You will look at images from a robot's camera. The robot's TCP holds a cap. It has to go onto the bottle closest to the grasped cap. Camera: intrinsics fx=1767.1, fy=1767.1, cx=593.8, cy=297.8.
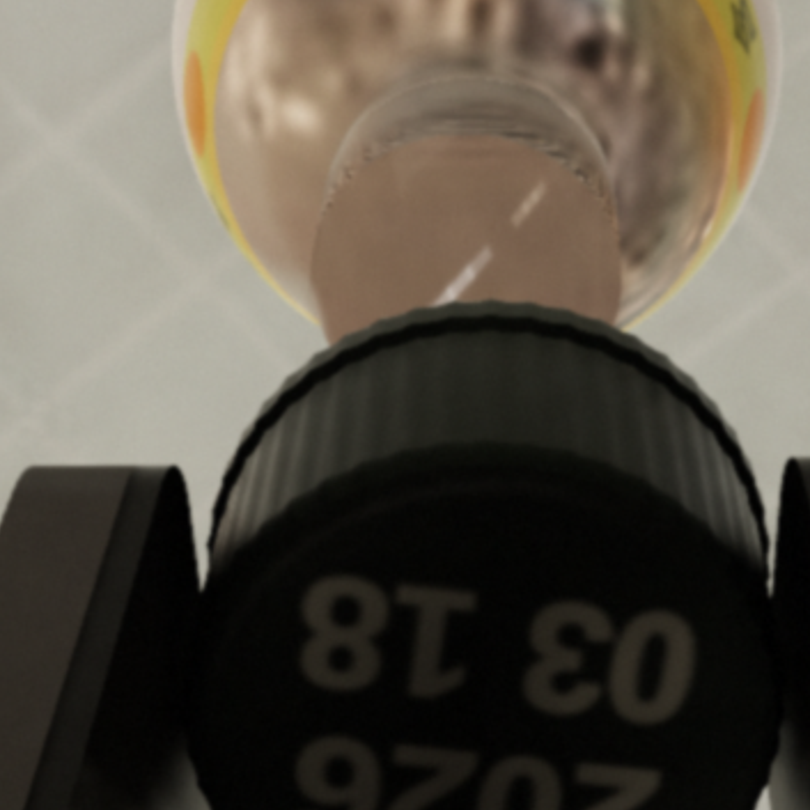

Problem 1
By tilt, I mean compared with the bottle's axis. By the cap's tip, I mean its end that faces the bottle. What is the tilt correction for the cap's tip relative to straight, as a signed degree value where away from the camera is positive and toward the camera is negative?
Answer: -2°

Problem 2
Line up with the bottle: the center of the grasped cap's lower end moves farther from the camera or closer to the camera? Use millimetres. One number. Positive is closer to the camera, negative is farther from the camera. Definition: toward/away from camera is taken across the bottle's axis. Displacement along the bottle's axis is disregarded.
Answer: -3

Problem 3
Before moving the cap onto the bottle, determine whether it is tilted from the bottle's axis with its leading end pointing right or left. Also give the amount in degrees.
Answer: 0°
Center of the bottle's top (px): (466, 282)
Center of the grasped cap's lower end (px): (491, 553)
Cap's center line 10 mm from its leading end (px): (488, 651)
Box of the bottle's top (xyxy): [309, 134, 621, 420]
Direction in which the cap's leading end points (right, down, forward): [-0.04, -0.36, 0.93]
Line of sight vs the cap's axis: 29°
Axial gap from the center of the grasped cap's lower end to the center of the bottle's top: 46 mm
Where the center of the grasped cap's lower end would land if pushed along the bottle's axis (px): (494, 248)
